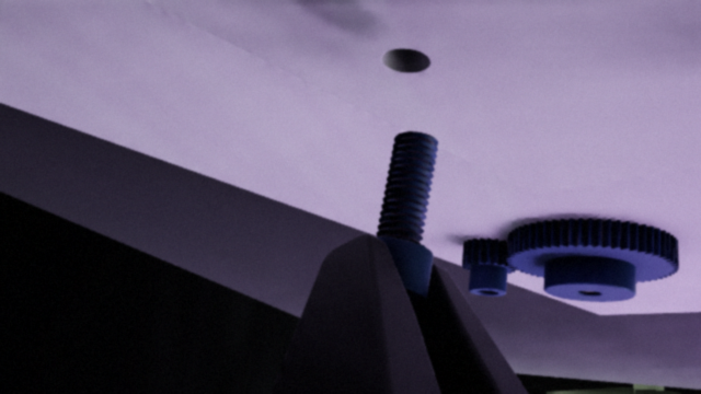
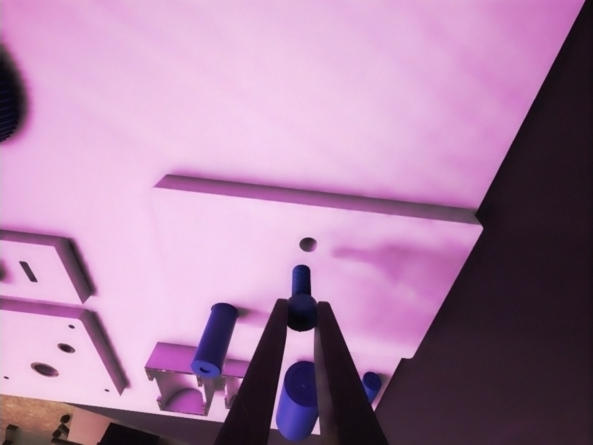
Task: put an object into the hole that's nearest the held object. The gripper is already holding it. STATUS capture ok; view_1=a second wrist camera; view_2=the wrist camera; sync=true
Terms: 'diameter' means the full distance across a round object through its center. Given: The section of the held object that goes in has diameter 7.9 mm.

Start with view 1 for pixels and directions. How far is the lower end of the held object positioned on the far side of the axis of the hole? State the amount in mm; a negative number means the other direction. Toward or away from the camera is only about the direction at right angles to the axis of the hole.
-0.2
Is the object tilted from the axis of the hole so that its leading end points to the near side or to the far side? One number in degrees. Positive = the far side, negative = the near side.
1
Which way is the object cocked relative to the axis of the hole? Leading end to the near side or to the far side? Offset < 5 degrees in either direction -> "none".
none
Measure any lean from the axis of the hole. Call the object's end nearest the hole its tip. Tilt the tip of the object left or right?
Left
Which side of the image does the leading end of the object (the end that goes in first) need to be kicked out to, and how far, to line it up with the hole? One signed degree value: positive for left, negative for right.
4°
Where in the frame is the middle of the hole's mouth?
[405, 61]
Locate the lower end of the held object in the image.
[416, 140]
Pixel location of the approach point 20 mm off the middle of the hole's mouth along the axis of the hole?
[395, 162]
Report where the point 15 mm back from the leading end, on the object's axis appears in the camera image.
[402, 220]
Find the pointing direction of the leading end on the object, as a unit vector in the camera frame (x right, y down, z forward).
[0.19, -0.93, 0.31]
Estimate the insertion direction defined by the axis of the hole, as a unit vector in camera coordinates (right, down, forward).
[0.12, -0.95, 0.30]
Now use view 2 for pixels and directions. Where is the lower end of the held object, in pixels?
[301, 270]
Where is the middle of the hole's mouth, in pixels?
[308, 245]
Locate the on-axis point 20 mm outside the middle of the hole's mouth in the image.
[306, 274]
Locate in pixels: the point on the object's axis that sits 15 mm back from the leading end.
[301, 295]
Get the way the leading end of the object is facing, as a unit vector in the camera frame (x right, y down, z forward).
[0.01, -0.53, 0.84]
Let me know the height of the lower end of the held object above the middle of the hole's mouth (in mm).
15.5
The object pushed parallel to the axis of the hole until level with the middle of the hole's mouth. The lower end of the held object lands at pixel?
[303, 248]
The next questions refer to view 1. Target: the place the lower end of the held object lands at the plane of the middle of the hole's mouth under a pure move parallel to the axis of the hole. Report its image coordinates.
[424, 62]
